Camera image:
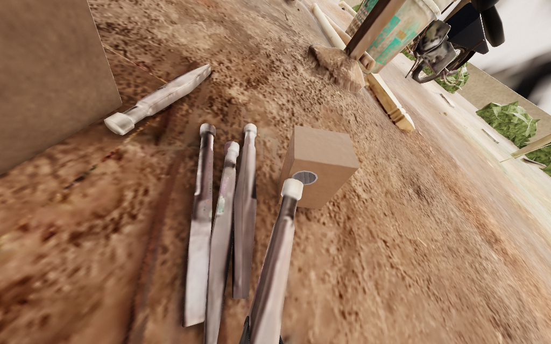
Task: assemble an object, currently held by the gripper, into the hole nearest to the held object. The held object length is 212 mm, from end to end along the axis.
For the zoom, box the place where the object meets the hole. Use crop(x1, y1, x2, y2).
crop(240, 160, 350, 270)
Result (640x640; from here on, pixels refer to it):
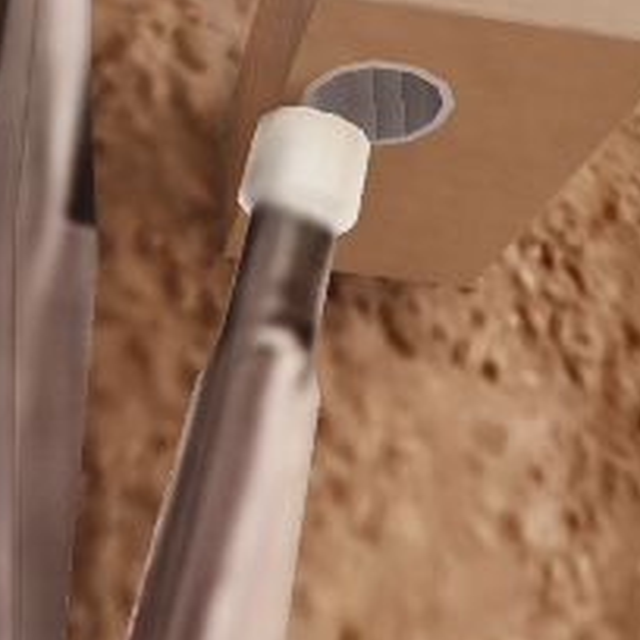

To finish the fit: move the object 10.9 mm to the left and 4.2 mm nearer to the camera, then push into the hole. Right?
No. That move goes the wrong way. Tilt the object's back end 11° to the right and 3° nearer to the camera, pivoting on its leading end. Move the object 10.9 mm to the right and 4.2 mm nearer to the camera. Then push it straight in.

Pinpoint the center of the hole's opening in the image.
(375, 105)

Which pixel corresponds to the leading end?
(313, 129)

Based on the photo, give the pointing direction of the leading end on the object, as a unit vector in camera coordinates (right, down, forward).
[0.25, -0.82, 0.52]

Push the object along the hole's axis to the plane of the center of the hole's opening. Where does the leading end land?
(313, 119)

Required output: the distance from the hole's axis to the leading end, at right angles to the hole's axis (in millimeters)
11.7 mm
